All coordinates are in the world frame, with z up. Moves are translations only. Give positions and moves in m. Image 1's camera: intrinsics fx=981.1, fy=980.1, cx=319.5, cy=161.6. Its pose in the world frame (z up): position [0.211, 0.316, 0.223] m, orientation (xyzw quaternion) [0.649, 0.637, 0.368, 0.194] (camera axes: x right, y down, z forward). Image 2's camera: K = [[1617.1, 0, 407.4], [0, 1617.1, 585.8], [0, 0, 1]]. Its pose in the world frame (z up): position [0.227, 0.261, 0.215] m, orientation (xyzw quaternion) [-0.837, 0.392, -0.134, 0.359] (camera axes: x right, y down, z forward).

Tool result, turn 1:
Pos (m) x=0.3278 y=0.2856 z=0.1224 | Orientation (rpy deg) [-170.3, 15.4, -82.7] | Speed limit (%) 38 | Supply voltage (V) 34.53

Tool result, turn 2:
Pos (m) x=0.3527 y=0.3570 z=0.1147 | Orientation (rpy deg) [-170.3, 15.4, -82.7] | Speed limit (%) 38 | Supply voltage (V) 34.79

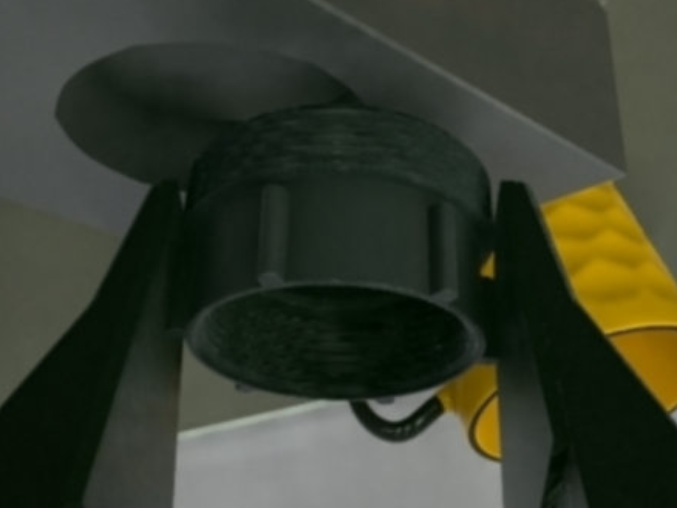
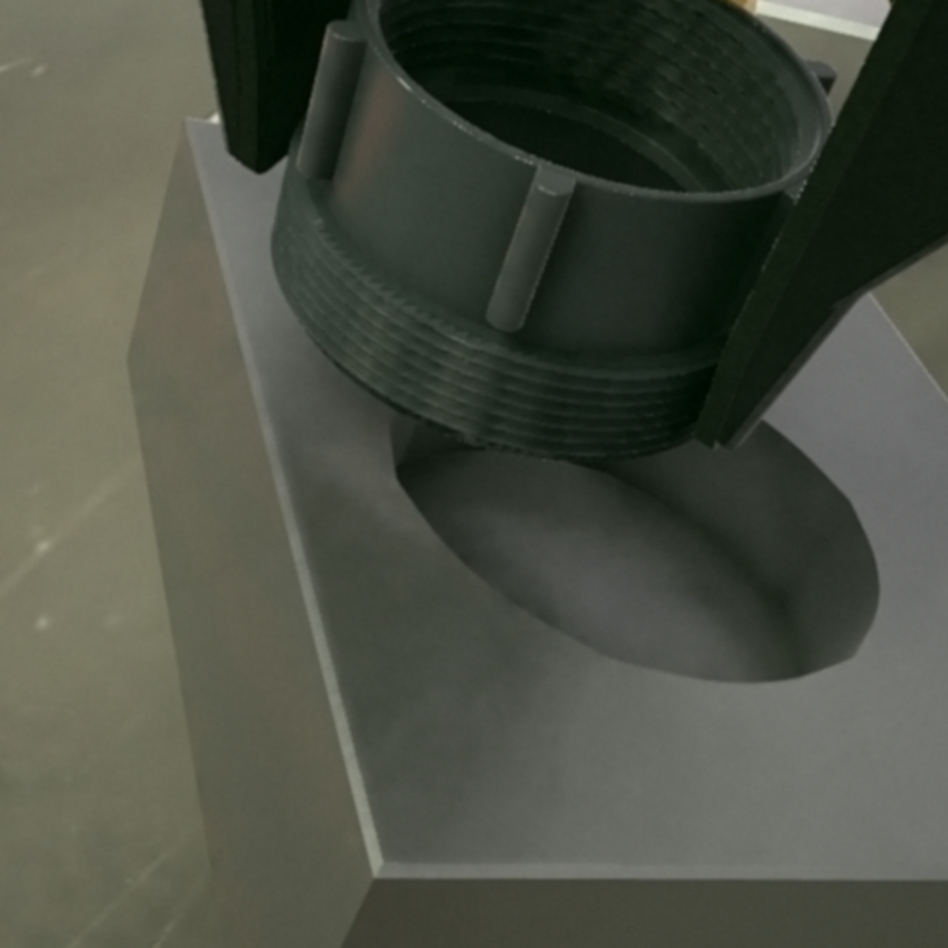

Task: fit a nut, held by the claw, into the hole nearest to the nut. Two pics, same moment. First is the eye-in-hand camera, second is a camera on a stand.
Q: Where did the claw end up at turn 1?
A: x=0.3278 y=0.2856 z=0.1224
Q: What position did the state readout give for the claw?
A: x=0.3527 y=0.3570 z=0.1147
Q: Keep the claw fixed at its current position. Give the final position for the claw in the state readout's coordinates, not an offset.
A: x=0.3527 y=0.3570 z=0.1147
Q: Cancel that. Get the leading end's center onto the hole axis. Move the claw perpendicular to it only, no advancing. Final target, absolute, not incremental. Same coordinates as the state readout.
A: x=0.3544 y=0.3340 z=0.1086
